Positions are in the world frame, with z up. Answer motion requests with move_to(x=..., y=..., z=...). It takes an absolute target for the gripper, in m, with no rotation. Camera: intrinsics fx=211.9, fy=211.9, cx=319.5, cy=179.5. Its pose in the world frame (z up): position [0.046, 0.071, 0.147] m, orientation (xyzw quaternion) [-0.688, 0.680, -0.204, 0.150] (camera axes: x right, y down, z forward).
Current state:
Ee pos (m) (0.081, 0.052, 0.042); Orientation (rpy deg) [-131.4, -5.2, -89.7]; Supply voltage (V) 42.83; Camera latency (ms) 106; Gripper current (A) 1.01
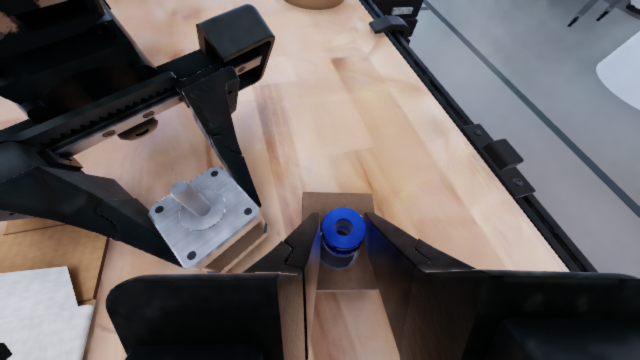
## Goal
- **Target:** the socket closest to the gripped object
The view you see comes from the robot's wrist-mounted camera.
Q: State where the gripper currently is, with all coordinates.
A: (0.081, 0.052, 0.042)
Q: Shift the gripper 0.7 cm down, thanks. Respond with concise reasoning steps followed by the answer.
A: Now at (0.081, 0.052, 0.042)
Move by (0.000, 0.000, -0.007)
x: 0.081 + 0.000 = 0.081
y: 0.052 + 0.000 = 0.052
z: 0.042 - 0.007 = 0.035
Final answer: move_to(x=0.081, y=0.052, z=0.035)
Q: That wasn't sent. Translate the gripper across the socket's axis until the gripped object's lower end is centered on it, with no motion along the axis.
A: move_to(x=0.079, y=0.053, z=0.042)
